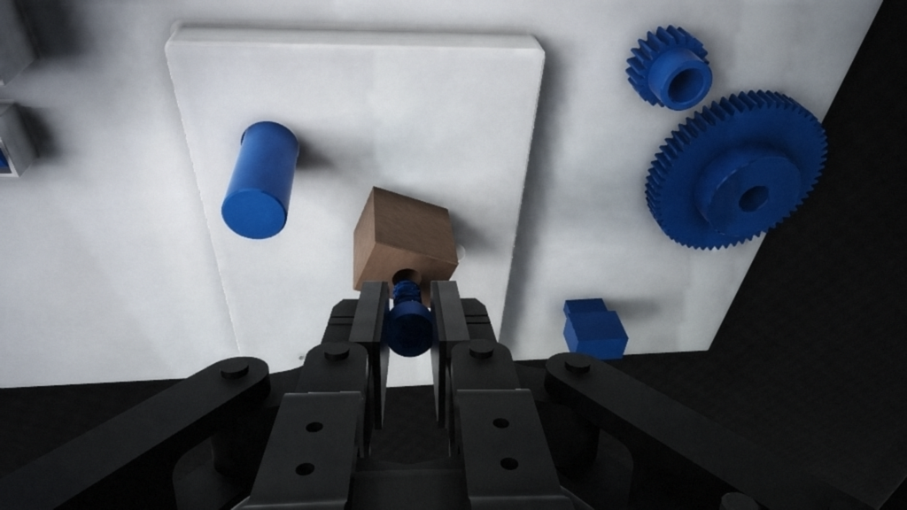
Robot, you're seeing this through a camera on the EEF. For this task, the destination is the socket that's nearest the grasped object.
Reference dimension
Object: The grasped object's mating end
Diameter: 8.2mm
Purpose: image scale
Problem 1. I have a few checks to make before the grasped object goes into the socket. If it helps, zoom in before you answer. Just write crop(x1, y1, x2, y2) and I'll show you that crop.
crop(350, 210, 530, 390)
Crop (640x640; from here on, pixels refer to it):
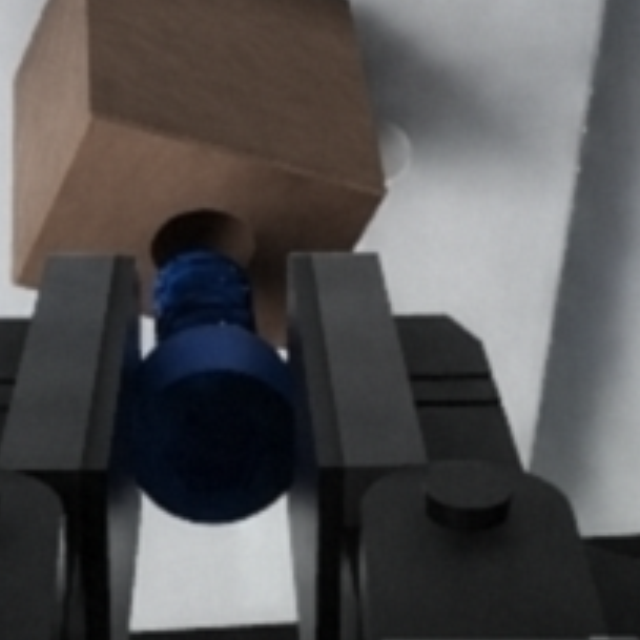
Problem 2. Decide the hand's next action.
Swing the grasped object's tail end 19 degrees away from the camera, pivoting on its leading end. Move the grasped object 2 mm toward the camera. Then guide it straight in.
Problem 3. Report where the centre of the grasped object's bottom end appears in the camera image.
x=202, y=292
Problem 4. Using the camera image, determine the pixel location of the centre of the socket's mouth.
x=202, y=248
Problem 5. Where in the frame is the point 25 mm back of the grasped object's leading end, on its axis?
x=214, y=429
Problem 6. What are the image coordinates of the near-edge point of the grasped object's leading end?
x=198, y=247
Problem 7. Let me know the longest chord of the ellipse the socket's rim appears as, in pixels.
104 px
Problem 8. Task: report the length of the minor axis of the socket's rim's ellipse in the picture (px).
77 px
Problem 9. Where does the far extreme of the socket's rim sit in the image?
x=205, y=286
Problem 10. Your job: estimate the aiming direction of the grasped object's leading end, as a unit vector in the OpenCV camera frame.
[-0.11, -0.34, 0.93]
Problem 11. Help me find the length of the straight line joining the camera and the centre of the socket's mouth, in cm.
17.9 cm
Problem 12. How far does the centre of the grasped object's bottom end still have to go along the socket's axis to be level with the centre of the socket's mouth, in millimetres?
4 mm
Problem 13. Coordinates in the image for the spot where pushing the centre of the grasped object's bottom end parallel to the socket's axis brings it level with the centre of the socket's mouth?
x=199, y=263
